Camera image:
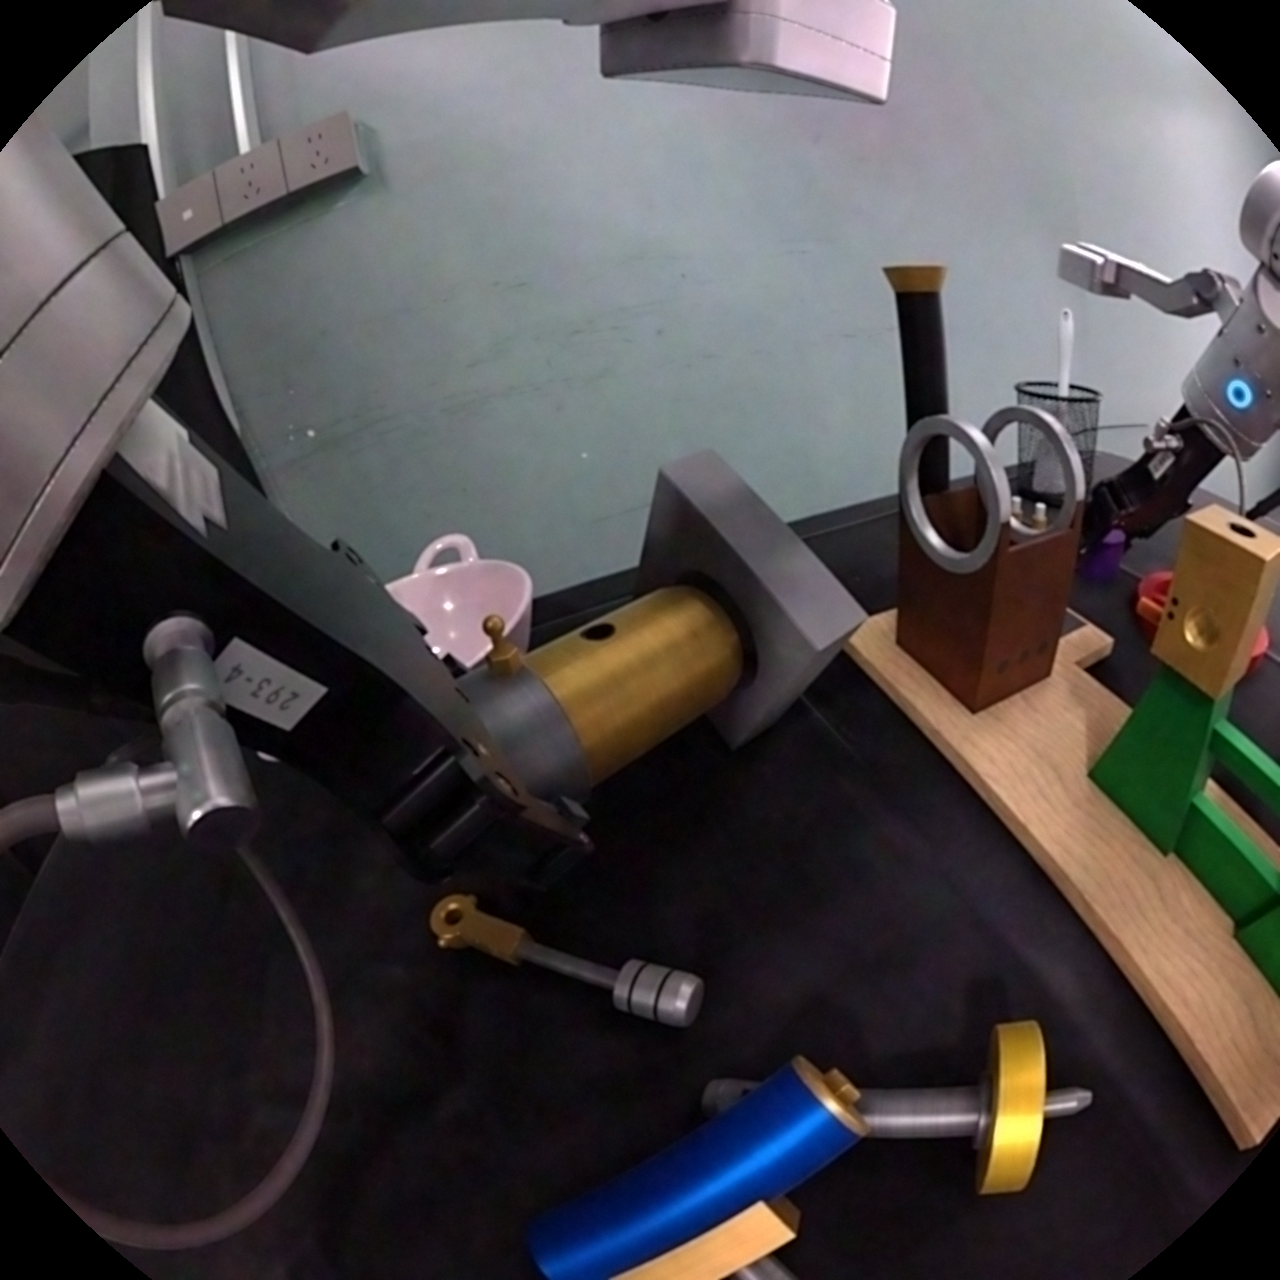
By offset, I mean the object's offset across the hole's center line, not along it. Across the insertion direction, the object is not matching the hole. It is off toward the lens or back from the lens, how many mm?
Back from the lens, 4.3 mm.
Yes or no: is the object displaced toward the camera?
No
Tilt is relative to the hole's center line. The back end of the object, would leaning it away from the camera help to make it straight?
Yes
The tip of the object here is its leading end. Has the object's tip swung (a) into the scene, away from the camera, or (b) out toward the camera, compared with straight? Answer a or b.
a
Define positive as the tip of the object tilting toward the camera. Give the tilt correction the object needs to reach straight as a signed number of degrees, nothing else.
10
